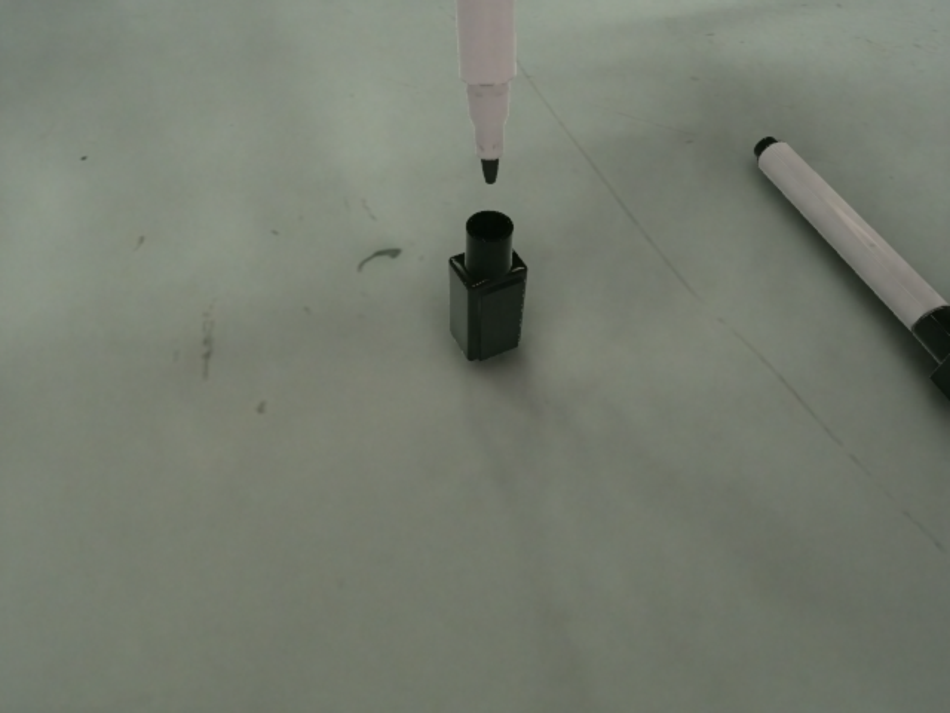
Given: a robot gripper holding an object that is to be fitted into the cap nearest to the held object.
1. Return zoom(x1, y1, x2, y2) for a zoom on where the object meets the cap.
zoom(360, 10, 620, 270)
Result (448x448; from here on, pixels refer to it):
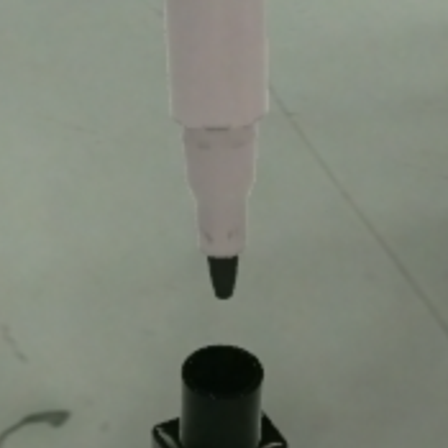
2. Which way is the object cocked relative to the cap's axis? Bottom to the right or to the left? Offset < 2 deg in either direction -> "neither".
right
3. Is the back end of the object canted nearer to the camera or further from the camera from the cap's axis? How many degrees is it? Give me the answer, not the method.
13.1 deg further
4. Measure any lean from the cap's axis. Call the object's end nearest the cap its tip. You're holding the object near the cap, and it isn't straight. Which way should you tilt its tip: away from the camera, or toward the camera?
away
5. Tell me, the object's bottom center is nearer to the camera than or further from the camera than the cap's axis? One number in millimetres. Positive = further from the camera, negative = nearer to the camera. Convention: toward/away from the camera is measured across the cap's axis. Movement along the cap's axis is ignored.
0
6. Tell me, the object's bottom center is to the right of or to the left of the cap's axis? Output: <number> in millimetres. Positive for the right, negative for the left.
0
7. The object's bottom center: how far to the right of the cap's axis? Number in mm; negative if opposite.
0
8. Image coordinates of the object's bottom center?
x=224, y=297
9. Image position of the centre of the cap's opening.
x=222, y=371
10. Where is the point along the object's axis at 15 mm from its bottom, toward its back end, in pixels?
x=219, y=148
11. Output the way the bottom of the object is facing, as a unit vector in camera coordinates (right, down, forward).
[0.04, 0.77, 0.63]
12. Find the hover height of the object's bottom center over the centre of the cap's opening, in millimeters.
10
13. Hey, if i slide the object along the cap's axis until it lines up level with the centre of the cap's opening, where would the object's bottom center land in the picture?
x=220, y=370
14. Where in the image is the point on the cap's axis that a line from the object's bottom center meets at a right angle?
x=225, y=297
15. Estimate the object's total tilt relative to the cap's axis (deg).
13.7
